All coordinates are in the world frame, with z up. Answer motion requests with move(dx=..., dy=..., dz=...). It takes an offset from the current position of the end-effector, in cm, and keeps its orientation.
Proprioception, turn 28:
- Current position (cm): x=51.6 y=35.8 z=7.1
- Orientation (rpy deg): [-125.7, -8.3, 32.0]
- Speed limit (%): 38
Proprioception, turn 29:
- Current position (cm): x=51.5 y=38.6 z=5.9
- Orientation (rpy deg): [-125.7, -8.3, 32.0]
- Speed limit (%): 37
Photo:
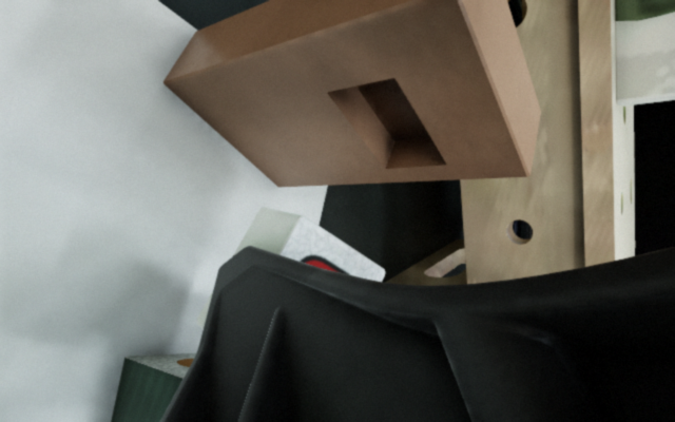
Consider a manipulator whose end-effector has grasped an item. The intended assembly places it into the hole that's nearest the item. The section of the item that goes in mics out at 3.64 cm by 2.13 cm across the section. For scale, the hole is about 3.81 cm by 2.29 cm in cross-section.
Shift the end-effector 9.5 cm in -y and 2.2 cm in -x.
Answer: move(dx=-2.2, dy=-9.5, dz=0.0)

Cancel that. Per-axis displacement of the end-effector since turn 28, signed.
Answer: x=-0.1 y=2.8 z=-1.2
